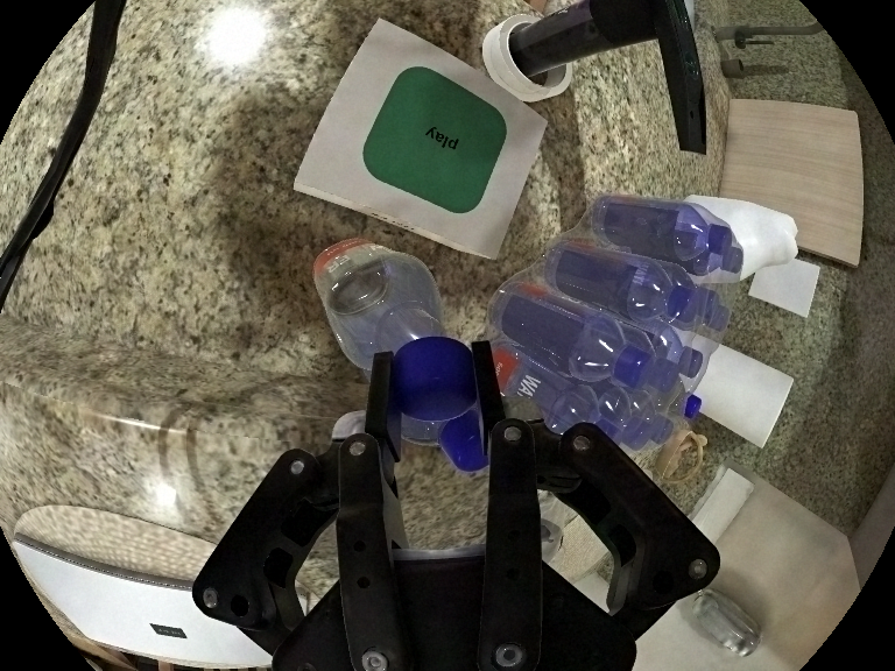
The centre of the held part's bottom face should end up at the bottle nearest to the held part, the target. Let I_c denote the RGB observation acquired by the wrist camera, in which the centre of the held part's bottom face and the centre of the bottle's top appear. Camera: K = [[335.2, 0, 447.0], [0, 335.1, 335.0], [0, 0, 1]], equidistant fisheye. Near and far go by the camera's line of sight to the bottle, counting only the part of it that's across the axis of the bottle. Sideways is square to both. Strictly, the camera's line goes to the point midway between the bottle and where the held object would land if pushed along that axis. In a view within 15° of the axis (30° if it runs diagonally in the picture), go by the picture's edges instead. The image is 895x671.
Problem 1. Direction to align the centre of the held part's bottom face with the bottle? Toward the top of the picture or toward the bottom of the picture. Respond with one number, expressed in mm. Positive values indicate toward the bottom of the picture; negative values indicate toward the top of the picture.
-0.8

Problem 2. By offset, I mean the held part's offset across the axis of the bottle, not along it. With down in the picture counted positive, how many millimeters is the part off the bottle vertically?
0.8 mm

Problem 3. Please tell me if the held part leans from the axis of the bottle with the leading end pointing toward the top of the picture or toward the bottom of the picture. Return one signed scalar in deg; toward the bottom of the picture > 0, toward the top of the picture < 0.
-32

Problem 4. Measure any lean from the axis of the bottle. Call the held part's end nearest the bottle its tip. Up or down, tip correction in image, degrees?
Down 32°

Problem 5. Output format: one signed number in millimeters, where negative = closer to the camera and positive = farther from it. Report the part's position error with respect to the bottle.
2.0

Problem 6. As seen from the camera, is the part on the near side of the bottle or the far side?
far

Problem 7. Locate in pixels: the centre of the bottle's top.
(420, 346)

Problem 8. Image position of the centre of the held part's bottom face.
(433, 361)

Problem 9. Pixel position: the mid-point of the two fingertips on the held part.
(433, 362)

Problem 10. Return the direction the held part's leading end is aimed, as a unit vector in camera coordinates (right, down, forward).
[-0.08, -0.75, 0.65]

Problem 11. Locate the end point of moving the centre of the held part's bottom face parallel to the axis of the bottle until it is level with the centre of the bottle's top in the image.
(422, 350)

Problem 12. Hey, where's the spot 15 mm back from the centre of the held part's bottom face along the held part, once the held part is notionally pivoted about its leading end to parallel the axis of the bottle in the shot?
(450, 378)
